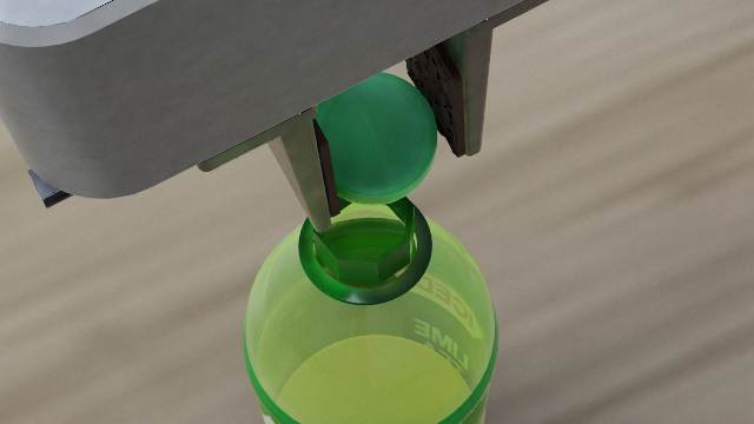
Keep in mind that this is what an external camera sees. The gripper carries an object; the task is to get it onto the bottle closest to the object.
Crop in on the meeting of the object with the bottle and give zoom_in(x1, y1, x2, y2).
zoom_in(240, 70, 510, 340)
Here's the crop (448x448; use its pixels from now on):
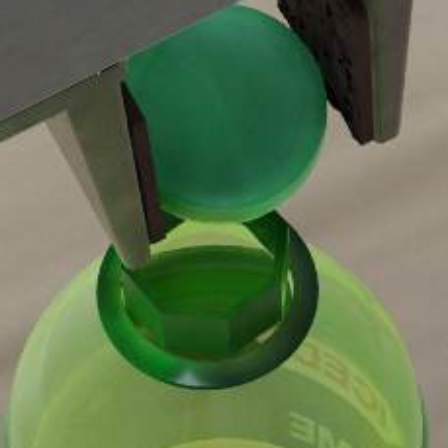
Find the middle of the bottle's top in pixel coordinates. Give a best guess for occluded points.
(205, 245)
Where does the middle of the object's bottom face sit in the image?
(218, 124)
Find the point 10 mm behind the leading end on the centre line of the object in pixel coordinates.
(220, 110)
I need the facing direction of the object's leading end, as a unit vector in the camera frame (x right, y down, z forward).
[-0.03, 0.16, 0.99]
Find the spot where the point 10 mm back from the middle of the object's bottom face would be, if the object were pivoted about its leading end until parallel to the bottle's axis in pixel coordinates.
(216, 88)
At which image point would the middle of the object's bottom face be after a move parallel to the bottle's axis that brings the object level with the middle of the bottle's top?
(220, 174)
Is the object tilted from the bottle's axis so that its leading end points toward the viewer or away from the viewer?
away
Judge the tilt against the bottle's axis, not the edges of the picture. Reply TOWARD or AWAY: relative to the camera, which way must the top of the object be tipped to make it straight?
AWAY
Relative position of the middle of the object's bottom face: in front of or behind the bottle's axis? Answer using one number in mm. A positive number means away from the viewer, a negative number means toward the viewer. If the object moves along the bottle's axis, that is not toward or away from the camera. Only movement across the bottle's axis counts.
11.5
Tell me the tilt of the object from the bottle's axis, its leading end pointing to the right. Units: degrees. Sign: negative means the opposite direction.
-2
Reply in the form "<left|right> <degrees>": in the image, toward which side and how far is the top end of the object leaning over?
right 2
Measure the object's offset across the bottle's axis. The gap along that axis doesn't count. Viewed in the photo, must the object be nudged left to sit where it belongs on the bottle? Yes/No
Yes
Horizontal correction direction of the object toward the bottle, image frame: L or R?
L
